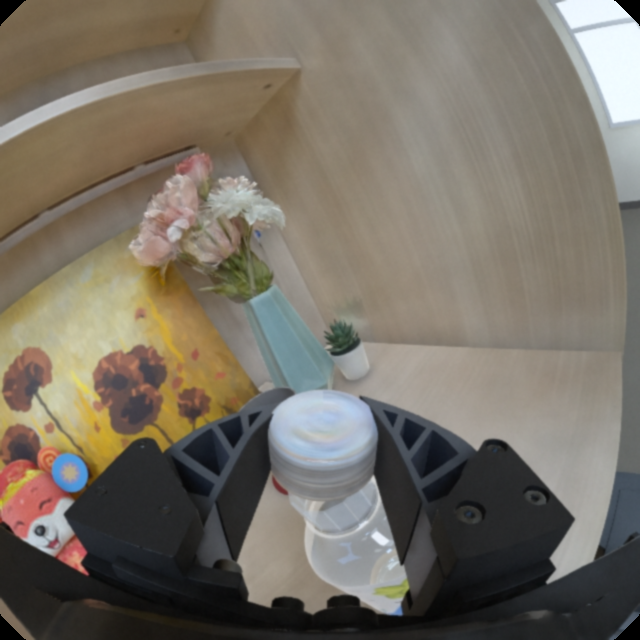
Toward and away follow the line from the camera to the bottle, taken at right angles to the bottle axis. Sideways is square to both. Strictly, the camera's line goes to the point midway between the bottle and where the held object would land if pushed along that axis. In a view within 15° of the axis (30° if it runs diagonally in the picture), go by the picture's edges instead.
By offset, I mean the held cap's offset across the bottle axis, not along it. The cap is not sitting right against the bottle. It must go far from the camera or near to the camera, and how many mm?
Far from the camera, by 4 mm.
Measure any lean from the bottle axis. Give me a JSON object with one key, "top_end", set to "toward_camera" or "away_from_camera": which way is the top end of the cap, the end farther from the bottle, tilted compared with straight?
{"top_end": "toward_camera"}
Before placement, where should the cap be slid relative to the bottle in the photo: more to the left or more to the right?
It should be slid more to the left.
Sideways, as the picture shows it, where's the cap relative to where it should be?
Too far right
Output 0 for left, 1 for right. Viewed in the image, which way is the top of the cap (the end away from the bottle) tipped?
1
